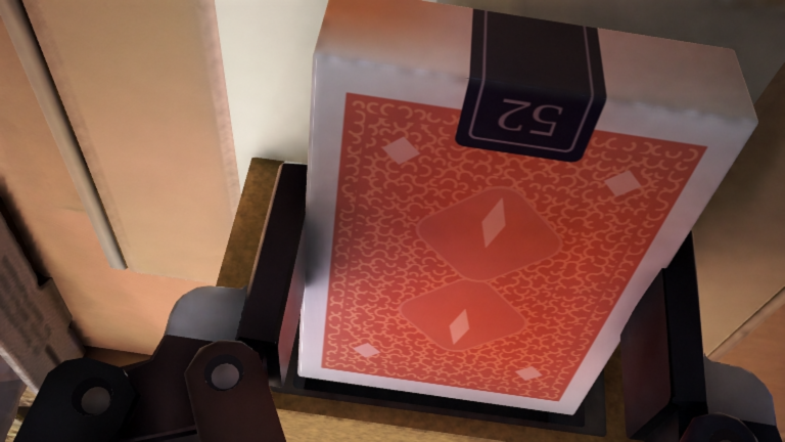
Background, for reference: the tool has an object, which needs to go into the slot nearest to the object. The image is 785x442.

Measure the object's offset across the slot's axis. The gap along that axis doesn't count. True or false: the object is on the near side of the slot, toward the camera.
True
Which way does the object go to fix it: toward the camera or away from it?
Away from the camera, 1.6 mm.
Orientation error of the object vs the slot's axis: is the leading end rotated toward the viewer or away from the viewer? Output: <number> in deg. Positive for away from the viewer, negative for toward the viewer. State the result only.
-8
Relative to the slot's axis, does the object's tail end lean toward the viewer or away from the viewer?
away
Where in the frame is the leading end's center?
(438, 363)
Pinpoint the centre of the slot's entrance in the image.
(442, 363)
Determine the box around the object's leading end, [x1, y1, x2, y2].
[297, 312, 574, 418]
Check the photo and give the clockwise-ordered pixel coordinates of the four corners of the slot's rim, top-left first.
(309, 301), (582, 340), (585, 429), (291, 387)
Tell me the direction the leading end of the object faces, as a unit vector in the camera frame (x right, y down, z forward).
[-0.11, 0.66, 0.74]
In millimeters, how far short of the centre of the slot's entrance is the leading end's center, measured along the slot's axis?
2.5 mm
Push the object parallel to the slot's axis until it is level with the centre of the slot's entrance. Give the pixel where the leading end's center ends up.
(437, 367)
